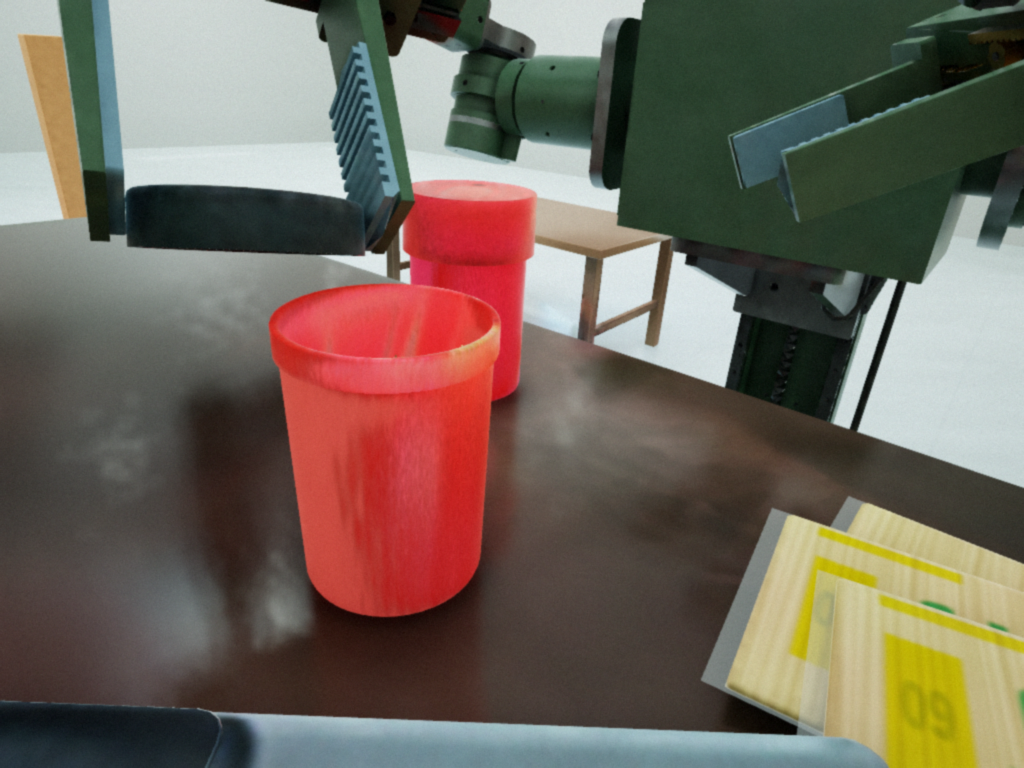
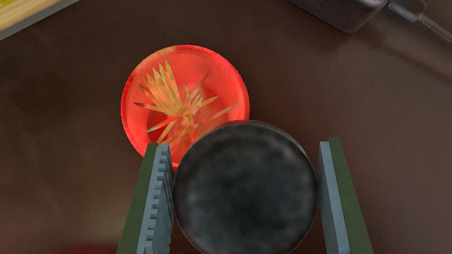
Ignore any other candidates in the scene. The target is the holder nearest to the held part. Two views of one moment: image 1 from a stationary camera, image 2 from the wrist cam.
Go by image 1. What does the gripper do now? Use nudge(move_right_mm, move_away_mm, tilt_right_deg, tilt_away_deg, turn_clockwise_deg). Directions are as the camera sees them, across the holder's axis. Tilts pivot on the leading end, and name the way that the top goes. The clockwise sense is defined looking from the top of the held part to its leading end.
nudge(28.8, -26.1, -3, -15, 0)
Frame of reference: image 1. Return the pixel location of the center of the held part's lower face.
(253, 251)
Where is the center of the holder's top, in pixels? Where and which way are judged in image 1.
(388, 315)
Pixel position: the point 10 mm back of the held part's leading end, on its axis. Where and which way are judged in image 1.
(252, 208)
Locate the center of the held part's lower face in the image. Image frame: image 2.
(245, 188)
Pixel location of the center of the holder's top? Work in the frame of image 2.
(185, 107)
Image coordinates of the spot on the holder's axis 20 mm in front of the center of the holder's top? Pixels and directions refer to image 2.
(184, 100)
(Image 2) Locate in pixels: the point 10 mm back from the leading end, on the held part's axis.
(244, 196)
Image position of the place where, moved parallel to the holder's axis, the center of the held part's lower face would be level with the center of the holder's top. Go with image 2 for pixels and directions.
(243, 188)
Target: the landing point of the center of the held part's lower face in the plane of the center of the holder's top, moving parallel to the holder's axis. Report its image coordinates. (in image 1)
(257, 285)
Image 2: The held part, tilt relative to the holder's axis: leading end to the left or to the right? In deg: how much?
6° right
